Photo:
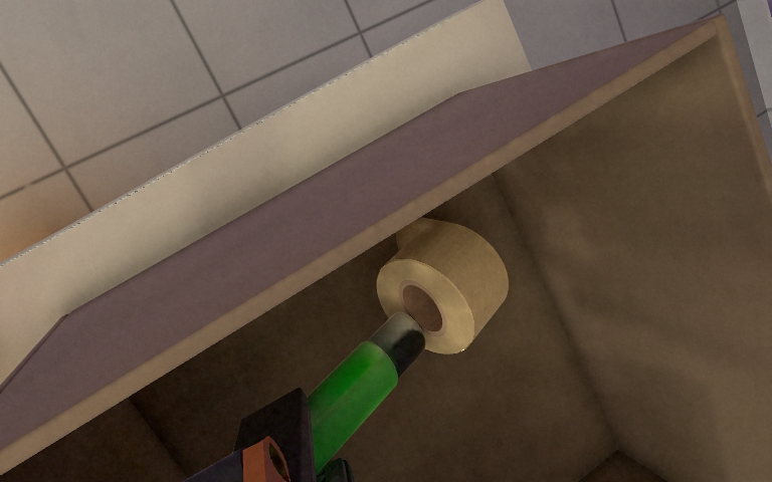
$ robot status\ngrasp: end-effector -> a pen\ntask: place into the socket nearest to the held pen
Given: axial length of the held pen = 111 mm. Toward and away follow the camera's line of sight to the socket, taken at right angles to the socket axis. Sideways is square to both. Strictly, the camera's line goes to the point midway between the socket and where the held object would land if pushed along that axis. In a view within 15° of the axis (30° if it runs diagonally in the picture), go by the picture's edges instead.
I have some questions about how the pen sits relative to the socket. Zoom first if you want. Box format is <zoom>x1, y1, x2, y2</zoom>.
<zoom>230, 220, 480, 470</zoom>
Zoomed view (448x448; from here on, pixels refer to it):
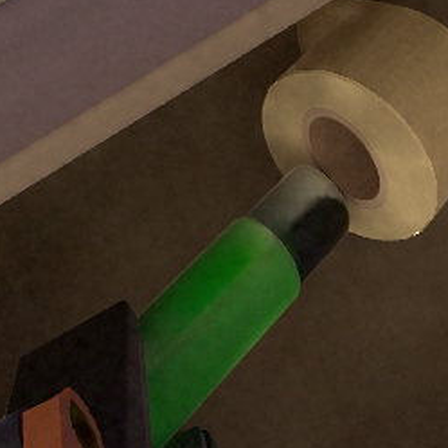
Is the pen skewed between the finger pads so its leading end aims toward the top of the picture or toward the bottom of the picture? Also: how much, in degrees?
0 deg
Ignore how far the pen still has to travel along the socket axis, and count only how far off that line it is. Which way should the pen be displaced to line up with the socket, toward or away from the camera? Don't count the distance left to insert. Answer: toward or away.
toward
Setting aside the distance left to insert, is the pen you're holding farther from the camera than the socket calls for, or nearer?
Farther
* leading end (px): [324, 196]
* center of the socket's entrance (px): [343, 159]
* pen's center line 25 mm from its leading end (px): [253, 271]
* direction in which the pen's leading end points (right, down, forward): [0.60, -0.50, 0.62]
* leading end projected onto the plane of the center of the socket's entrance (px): [330, 190]
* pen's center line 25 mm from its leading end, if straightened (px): [255, 272]
